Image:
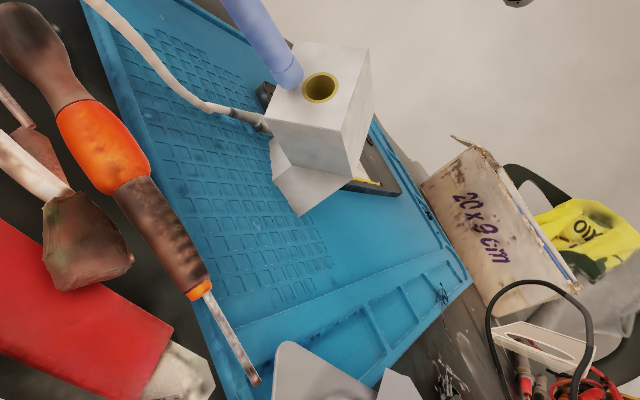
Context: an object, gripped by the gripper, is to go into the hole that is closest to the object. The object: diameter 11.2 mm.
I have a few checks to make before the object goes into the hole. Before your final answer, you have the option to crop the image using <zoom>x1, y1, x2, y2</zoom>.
<zoom>230, 0, 380, 150</zoom>
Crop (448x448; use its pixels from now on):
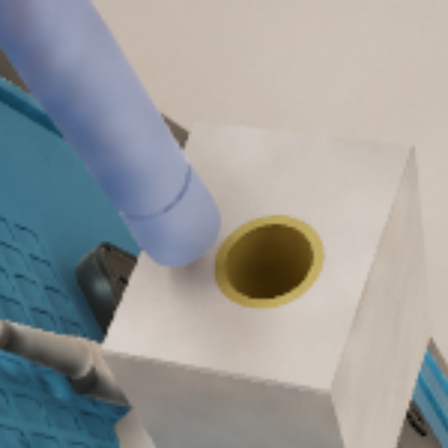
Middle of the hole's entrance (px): (268, 261)
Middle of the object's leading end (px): (185, 235)
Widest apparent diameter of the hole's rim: 91 px
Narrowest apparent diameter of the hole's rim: 72 px
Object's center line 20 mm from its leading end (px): (115, 129)
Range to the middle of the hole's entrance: 14.8 cm
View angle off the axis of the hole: 39.5°

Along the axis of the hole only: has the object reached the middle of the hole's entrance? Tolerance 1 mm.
No
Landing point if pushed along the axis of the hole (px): (194, 257)

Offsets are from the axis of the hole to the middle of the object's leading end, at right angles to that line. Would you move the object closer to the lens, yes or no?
Yes

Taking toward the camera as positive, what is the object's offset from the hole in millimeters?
-5 mm

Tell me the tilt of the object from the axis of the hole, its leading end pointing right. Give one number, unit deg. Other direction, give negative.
8.3

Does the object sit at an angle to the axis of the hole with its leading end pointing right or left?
Right
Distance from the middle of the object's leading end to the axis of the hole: 10 mm
